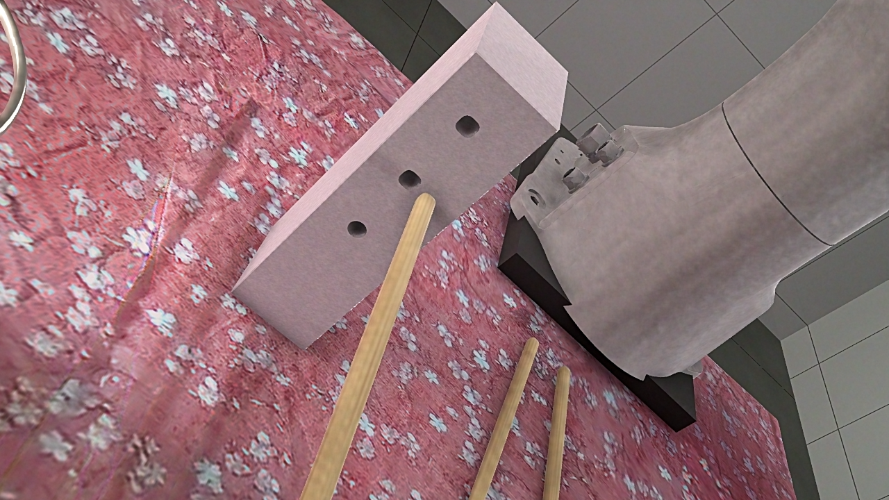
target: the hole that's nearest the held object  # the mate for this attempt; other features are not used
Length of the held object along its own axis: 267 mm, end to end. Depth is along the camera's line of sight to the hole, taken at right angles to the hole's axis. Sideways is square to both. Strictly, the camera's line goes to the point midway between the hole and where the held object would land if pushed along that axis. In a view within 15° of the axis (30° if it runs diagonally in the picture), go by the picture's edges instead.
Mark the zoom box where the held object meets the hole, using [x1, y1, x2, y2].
[380, 150, 480, 250]
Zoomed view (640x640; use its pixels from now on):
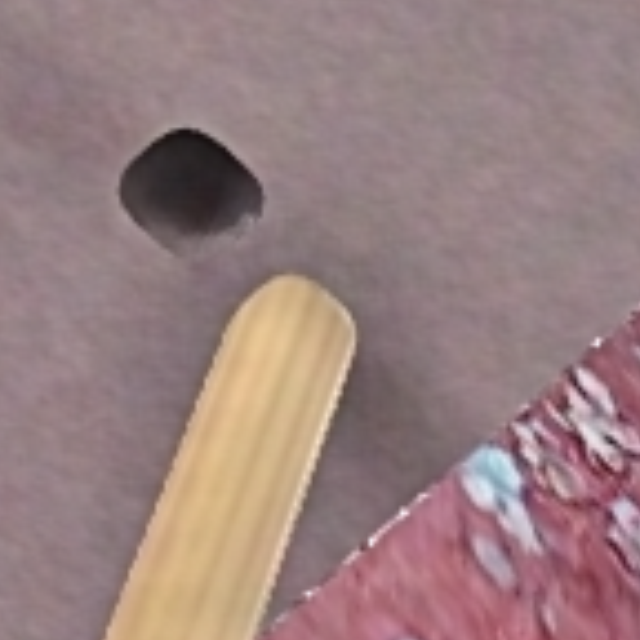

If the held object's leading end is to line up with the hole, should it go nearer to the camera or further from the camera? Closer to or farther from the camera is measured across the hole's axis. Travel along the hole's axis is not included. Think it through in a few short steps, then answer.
Leading end at (300, 314), hole at (191, 195)
Gap along the axis ≈ 4.0 mm
Pushed straight in, it lands at (312, 282)
Its miss has a component of 34.1 px further from the camera
Scale that way ≈ 14.64 px/mm
Offset = 34.1 / 14.64 = 2.3 mm
Final answer: Nearer

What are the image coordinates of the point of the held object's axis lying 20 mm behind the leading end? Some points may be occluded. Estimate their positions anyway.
(237, 483)

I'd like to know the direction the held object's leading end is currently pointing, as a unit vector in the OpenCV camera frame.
[0.16, -0.52, 0.84]

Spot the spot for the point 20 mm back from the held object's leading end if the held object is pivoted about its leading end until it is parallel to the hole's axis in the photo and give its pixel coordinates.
(233, 486)

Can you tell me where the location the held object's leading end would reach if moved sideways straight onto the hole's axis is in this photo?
(177, 226)
